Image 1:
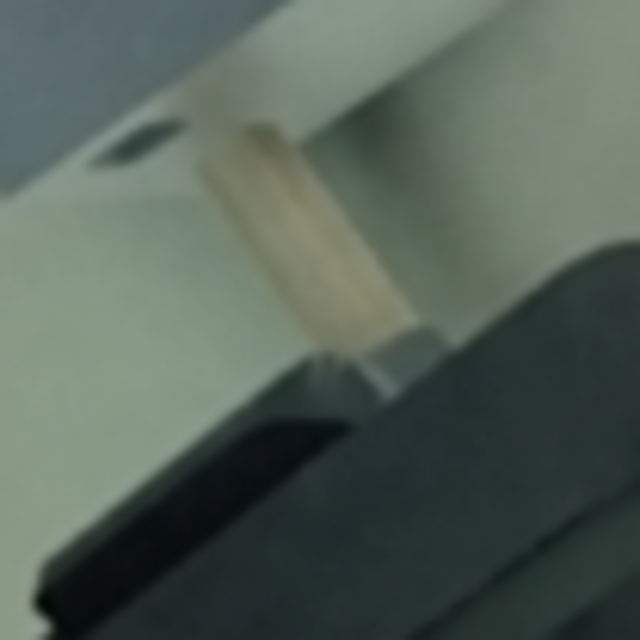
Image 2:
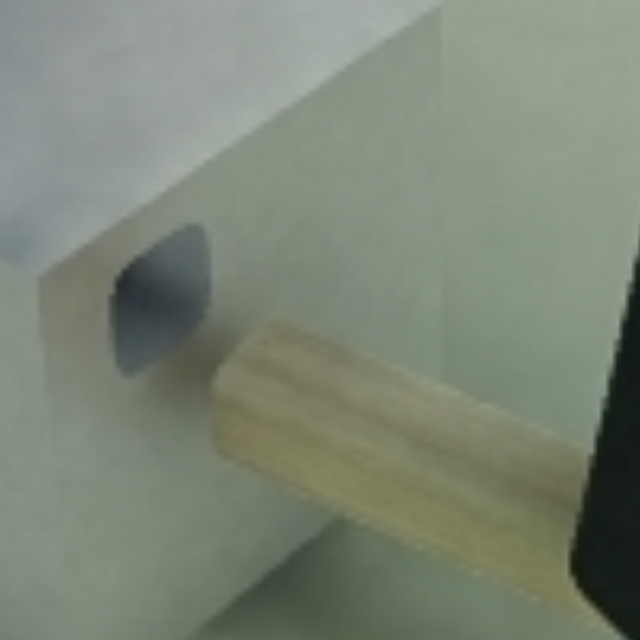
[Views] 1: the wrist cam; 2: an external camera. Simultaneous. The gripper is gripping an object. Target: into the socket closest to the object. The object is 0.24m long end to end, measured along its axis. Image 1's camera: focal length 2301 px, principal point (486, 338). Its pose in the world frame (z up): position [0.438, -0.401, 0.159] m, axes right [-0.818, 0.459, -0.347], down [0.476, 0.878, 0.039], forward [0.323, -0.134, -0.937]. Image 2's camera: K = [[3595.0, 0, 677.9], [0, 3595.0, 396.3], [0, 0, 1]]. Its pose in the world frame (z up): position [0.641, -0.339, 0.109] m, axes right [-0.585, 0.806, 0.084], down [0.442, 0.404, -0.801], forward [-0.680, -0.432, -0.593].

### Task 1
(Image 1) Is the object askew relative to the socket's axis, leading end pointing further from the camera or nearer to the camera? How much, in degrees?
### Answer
Further, 1°

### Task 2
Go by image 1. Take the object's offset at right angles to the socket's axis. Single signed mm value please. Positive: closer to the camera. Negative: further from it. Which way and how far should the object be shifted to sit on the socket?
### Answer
4.9

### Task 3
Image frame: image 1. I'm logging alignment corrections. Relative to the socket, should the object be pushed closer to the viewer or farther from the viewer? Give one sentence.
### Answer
It should be pushed closer to the viewer.

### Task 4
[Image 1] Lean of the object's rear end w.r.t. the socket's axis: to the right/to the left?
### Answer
Right

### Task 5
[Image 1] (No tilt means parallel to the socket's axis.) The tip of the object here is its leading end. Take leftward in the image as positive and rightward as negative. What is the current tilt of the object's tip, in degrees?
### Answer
8°

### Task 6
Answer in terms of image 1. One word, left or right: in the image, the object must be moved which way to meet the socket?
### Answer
left

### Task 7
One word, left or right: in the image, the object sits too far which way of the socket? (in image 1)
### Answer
right
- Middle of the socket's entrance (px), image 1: (137, 144)
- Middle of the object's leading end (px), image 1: (231, 146)
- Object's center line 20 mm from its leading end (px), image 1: (363, 334)
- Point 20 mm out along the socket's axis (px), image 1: (244, 355)
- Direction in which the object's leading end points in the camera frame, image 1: [-0.57, -0.81, 0.15]
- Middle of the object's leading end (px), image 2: (242, 384)
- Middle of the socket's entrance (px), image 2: (161, 299)
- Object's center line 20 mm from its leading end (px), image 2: (535, 512)
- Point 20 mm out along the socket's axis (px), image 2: (433, 442)
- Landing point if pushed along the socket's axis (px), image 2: (212, 368)
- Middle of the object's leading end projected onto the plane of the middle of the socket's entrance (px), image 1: (219, 122)
